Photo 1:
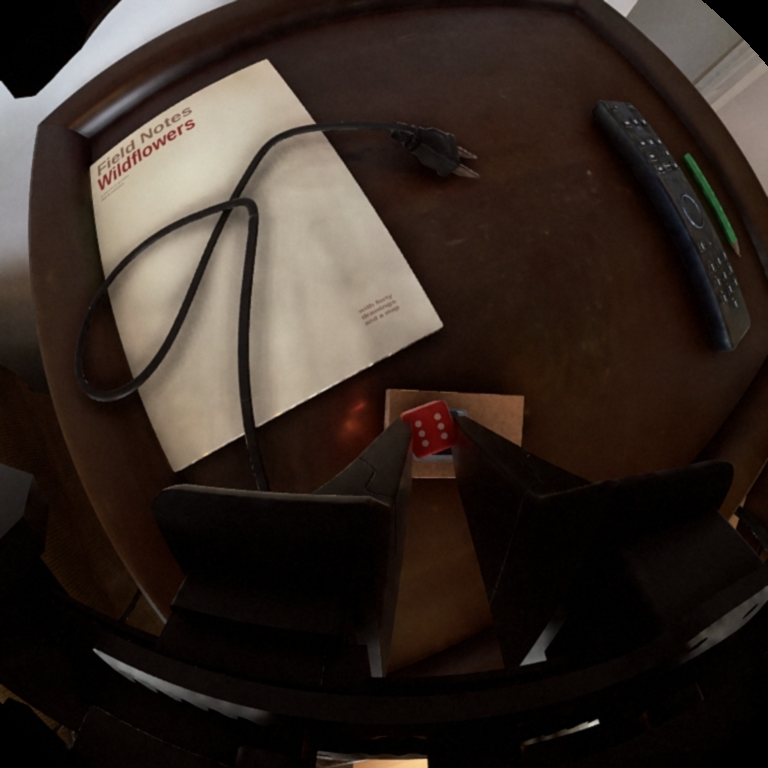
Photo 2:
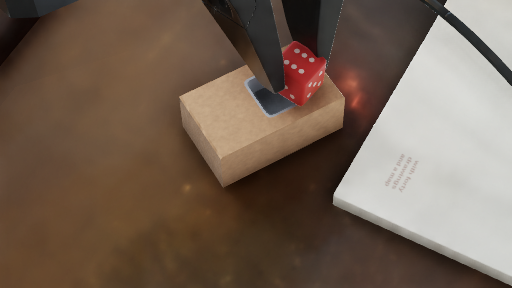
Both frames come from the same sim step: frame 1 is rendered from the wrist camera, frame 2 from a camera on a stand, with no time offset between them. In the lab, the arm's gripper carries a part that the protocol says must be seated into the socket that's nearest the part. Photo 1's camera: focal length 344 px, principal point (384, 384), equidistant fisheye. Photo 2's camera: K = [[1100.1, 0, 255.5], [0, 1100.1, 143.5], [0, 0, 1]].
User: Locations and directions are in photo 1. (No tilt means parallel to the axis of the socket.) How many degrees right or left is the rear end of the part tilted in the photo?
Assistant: 2.7° left.
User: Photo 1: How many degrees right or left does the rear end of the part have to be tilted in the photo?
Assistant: 2.7° right.
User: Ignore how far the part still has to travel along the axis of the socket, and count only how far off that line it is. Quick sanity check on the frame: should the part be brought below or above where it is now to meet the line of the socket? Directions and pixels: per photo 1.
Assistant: Below
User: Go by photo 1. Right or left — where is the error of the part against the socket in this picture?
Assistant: Left
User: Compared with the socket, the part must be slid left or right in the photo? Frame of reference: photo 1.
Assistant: Right
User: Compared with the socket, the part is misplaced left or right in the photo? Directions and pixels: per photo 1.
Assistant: Left
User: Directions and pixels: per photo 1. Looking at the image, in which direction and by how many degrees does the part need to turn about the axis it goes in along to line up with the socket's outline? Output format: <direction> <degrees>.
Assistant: clockwise 23.1
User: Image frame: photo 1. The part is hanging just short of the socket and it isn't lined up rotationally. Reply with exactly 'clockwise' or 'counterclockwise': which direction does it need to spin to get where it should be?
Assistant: clockwise
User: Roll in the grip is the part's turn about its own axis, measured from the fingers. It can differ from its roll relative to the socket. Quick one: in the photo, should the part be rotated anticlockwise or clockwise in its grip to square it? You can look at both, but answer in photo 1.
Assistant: It should be rotated clockwise in its grip.
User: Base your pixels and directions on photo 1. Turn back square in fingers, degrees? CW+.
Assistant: +19.5°
